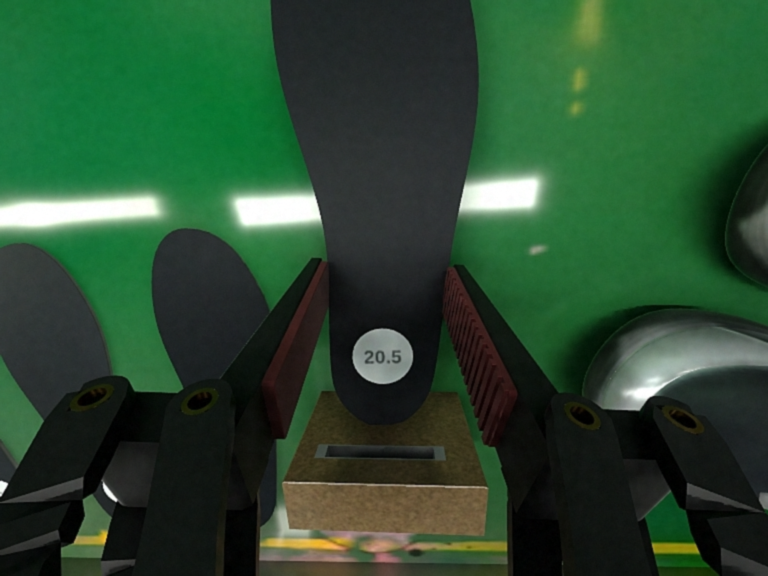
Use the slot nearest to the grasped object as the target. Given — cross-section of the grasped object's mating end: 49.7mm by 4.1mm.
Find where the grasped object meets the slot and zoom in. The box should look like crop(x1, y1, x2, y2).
crop(140, 40, 590, 490)
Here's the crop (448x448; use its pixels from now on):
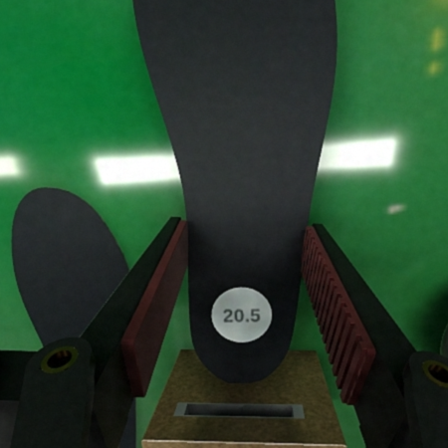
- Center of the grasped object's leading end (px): (243, 380)
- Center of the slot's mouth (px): (238, 410)
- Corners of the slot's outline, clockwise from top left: (187, 403), (292, 405), (293, 417), (184, 415)
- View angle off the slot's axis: 44°
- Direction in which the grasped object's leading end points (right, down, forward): [0.04, 0.96, 0.27]
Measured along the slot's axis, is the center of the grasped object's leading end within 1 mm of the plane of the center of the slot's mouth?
No
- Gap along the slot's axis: 0.0036 m
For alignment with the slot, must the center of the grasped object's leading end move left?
Yes
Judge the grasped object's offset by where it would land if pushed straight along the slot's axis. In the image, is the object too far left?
No
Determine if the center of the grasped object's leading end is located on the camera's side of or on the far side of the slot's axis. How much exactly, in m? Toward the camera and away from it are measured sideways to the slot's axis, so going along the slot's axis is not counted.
Far side, 0.0157 m
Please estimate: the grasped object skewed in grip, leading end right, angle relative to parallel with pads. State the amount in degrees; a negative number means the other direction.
5
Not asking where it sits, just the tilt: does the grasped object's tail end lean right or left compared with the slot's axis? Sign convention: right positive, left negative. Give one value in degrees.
-1
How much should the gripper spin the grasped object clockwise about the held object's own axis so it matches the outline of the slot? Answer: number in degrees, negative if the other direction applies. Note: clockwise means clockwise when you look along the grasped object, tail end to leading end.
3
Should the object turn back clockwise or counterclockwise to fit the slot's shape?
clockwise
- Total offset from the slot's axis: 0.0160 m
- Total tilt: 1°
